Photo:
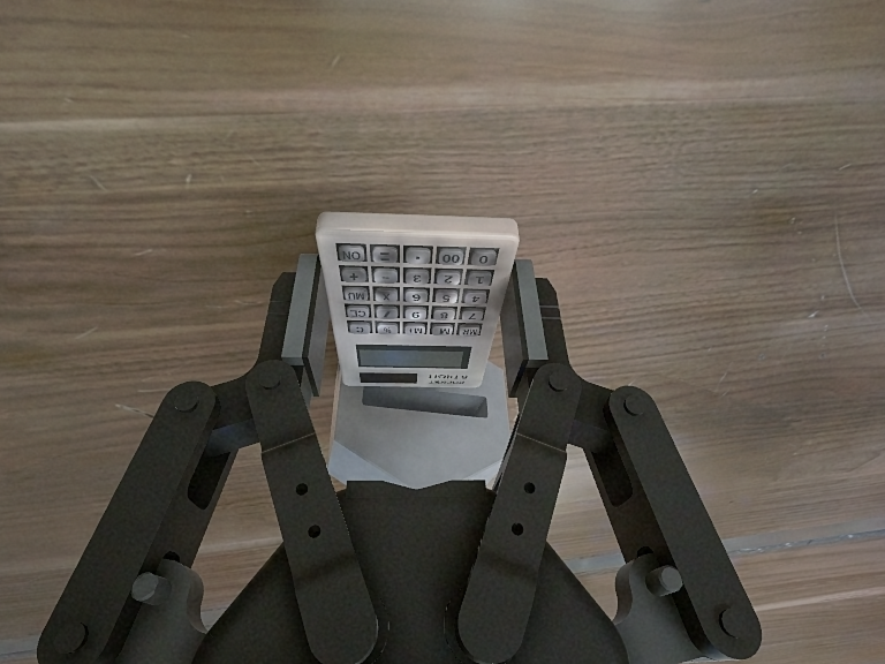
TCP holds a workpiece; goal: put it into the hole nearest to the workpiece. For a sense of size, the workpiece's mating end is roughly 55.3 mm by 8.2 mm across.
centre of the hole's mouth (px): [426, 400]
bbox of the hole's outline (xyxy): [361, 382, 488, 418]

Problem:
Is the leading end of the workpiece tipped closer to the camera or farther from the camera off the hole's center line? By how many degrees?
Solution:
farther, 7°

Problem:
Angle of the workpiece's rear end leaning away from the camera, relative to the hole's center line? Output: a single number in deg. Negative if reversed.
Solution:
-7
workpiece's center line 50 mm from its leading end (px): [415, 305]

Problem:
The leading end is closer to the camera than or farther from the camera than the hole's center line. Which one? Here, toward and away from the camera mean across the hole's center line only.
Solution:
closer

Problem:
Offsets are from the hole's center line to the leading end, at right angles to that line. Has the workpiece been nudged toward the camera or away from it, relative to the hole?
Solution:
Toward it

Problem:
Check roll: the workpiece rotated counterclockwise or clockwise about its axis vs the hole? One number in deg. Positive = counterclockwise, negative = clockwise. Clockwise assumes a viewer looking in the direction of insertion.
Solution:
0
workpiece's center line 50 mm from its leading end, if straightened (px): [444, 301]
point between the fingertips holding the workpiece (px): [416, 282]
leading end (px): [412, 379]

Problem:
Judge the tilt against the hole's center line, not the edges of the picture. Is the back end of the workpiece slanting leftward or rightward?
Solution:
It slants leftward.

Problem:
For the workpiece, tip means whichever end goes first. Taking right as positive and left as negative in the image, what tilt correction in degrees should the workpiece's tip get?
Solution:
-9°
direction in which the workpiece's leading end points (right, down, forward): [-0.07, 0.56, 0.83]
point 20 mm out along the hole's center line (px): [437, 378]
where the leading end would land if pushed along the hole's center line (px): [400, 410]
